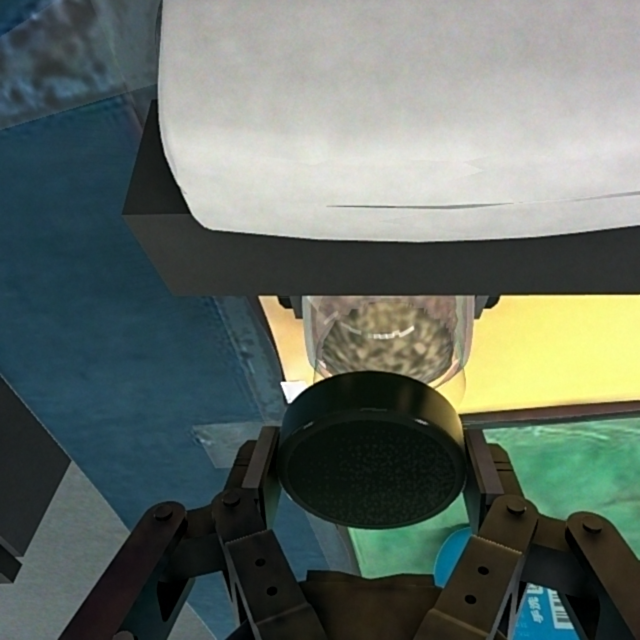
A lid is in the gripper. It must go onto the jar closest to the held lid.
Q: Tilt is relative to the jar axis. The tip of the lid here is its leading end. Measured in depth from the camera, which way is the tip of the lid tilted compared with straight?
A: Away from the camera

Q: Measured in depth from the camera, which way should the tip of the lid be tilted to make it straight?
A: Toward the camera
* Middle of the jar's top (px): [387, 369]
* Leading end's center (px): [370, 435]
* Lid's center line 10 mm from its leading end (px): [370, 457]
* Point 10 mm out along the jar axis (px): [388, 387]
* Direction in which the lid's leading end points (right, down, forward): [0.08, -0.60, 0.80]
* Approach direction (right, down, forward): [0.07, -0.64, 0.76]
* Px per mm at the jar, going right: 2.5

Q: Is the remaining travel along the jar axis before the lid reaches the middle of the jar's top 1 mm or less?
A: No
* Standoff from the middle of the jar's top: 33.6 mm
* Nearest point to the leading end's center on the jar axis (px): [389, 435]
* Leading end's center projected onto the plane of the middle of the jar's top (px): [370, 369]
